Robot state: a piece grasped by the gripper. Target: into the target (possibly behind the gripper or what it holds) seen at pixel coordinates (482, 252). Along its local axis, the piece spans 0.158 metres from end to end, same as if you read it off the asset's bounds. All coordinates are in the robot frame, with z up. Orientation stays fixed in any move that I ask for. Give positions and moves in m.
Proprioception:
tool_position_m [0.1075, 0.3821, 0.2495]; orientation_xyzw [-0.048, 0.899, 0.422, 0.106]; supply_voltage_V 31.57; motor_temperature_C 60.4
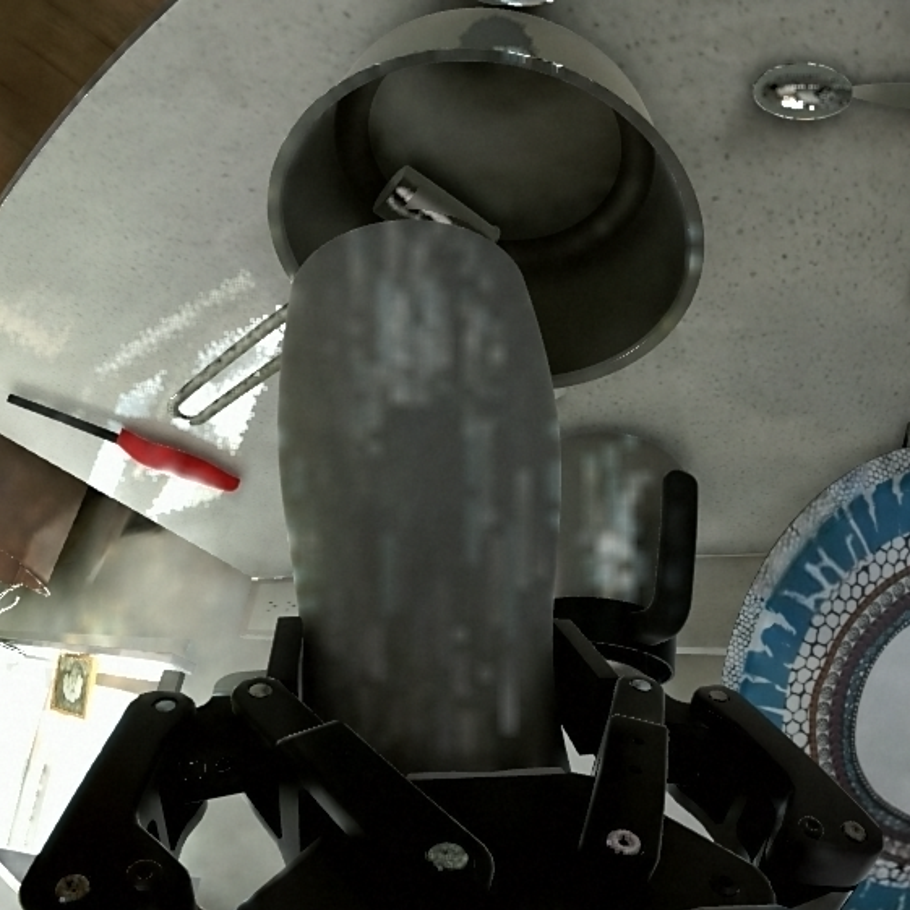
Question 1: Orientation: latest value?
[-0.048, 0.899, 0.422, 0.106]
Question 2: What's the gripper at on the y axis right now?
0.3821 m
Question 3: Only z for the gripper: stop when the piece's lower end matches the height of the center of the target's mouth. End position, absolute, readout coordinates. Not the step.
[0.1075, 0.3821, 0.2092]
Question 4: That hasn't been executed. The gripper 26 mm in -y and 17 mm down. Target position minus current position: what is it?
[0.0000, -0.0260, -0.0170]
